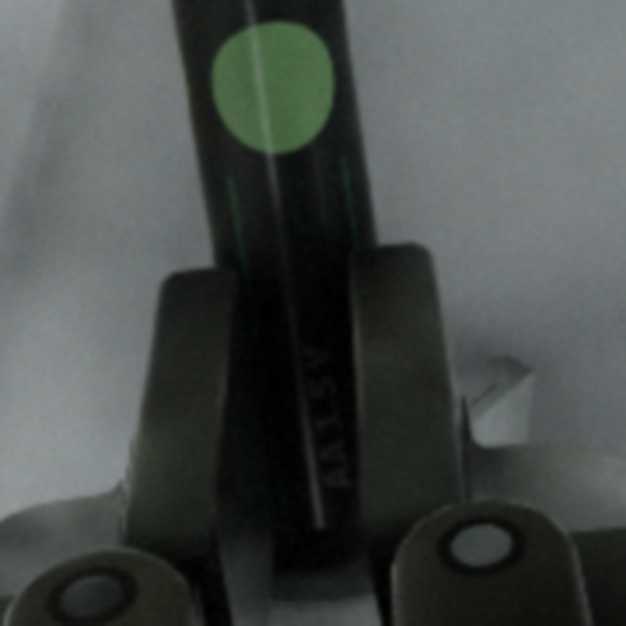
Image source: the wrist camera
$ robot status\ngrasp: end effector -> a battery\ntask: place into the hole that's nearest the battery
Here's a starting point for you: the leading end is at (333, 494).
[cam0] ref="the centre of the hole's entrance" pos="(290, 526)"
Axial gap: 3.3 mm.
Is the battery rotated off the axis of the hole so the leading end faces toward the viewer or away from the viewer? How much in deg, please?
4 degrees away
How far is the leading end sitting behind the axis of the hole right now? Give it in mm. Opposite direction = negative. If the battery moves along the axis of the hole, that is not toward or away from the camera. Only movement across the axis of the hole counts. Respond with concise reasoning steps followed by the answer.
Leading end at (333, 494), hole at (290, 526)
Gap along the axis ≈ 3.3 mm
Pushed straight in, it lands at (330, 528)
Its miss has a component of 2.0 px away from the viewer
Scale that way ≈ 5.51 px/mm
Offset = 2.0 / 5.51 = 0.4 mm
So: 0.4
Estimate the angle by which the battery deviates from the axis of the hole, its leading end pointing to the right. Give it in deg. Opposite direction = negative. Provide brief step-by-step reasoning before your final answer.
Leading end at (333, 494)
30 mm back along its center line: (285, 182)
If it were straight, that would be at (363, 173)
The difference has a component of 76.9 px to the left
At about 11.75 px/mm, that's 76.9 / 11.75 = 6.5 mm
Its tail end leans asin(6.5 / 30) = 13° that way, so its leading end points to the right
So: 13
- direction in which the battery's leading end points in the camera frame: [0.14, 0.95, 0.27]
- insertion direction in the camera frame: [-0.08, 0.97, 0.22]
